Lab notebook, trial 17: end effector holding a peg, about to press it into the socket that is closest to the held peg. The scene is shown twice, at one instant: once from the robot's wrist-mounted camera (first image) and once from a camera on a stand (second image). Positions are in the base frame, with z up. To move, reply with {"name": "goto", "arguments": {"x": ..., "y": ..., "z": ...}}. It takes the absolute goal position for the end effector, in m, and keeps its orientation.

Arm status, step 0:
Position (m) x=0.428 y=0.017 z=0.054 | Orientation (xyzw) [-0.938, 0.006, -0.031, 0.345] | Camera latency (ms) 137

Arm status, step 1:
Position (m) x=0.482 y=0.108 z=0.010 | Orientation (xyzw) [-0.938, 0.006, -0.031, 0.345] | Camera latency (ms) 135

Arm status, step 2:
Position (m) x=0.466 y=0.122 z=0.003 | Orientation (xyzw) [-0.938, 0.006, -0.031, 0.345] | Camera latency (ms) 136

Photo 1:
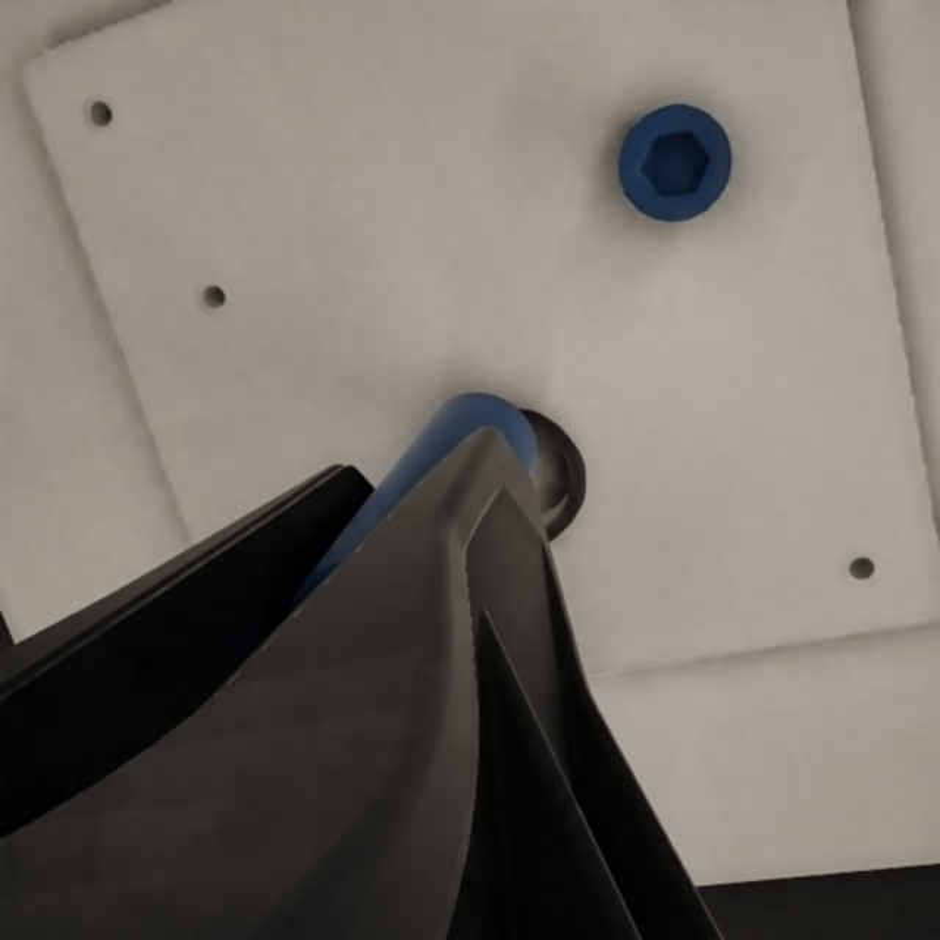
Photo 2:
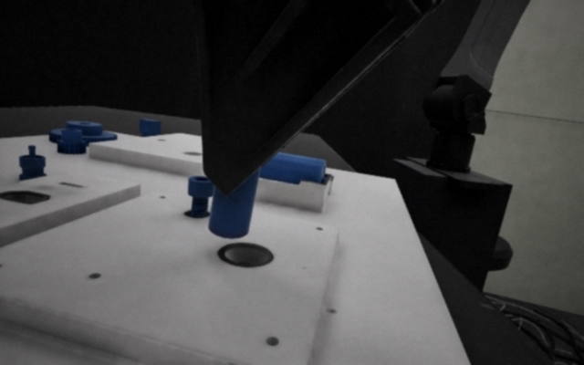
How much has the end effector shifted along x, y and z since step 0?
x=0.038 y=0.105 z=-0.051

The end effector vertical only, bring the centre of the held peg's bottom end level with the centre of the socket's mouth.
{"name": "goto", "arguments": {"x": 0.466, "y": 0.122, "z": -0.006}}
